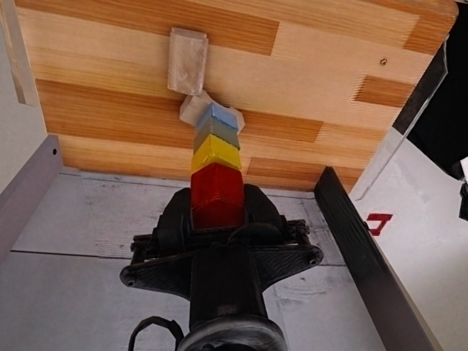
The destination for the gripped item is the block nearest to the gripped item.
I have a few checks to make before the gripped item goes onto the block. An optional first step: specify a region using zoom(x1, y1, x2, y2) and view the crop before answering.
zoom(160, 130, 280, 250)
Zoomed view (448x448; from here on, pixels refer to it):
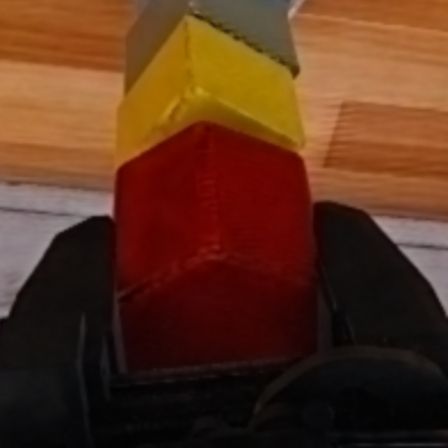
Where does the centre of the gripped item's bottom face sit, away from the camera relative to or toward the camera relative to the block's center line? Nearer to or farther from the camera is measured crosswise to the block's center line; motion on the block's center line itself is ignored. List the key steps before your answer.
Leading end at (213, 204), block at (210, 167)
Gap along the axis ≈ 4.9 mm
Pushed straight on, it lands at (212, 189)
Its miss has a component of 22.1 px away from the camera
Scale that way ≈ 3.76 px/mm
Offset = 22.1 / 3.76 = 5.9 mm
So: Away
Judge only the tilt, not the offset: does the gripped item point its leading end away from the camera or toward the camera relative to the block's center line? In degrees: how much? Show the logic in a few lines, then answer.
If it were straight, the gripped item would be seen about 40° from end-on
It's seen about 37° from end-on
Its rear end leans 40 - 37 = 3° toward the camera, so its leading end points away from the camera
So: Away, 3°
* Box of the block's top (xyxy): [113, 86, 307, 239]
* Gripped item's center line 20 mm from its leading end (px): (218, 267)
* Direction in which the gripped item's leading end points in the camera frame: [-0.09, -0.57, 0.82]
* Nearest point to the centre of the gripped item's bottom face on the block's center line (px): (211, 182)
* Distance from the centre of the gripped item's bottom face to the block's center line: 5.9 mm
